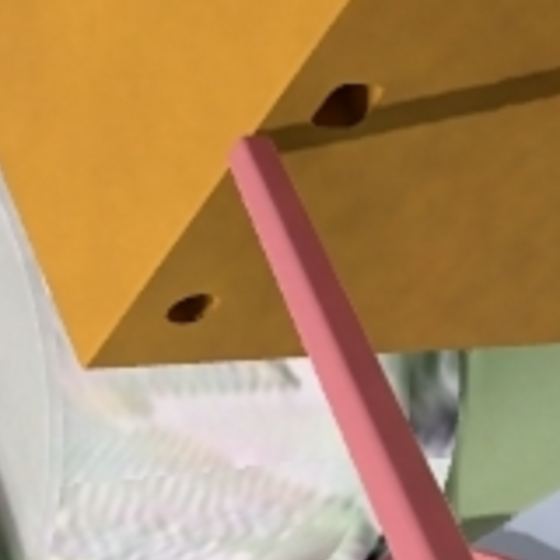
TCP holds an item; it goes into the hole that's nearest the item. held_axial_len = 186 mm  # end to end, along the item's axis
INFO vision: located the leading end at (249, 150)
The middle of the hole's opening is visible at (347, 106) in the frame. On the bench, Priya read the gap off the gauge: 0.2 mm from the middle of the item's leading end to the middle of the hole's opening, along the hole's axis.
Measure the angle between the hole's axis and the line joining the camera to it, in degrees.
60°

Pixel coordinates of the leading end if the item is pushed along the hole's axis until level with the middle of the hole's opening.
(248, 147)

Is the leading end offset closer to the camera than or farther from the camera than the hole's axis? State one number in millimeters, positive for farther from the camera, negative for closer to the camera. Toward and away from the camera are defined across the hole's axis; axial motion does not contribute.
0.0

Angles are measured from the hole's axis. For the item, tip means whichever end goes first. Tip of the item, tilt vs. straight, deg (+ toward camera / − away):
-6°

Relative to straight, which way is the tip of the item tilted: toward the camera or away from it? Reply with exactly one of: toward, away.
away

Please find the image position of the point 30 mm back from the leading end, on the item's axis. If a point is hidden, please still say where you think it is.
(403, 486)

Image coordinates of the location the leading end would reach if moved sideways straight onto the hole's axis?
(348, 108)
